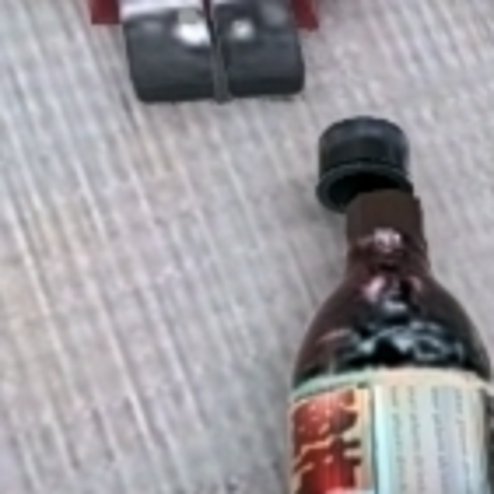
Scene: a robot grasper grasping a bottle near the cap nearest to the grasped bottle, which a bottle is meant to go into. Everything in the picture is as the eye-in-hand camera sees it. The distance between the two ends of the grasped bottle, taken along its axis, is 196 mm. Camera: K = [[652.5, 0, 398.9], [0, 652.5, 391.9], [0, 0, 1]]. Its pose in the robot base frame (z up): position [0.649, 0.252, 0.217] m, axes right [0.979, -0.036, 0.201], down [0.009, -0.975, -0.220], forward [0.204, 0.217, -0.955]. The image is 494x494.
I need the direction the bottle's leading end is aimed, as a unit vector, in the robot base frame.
[-0.01, 1.00, -0.01]
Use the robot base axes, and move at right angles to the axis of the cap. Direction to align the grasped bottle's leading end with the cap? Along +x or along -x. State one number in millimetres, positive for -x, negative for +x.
6.0
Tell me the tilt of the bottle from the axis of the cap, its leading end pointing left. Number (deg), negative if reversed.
0
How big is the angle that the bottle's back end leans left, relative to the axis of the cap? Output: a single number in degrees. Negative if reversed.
0
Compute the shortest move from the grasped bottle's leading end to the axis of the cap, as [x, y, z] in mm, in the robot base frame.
[-6.0, 0.0, -0.8]
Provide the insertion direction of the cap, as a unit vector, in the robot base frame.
[0.00, 1.00, -0.01]
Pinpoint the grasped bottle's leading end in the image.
(384, 210)
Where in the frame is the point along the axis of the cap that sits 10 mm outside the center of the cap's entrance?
(366, 222)
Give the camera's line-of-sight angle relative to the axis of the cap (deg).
60 deg
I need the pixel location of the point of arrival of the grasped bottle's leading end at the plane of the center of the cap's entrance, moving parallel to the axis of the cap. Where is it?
(384, 193)
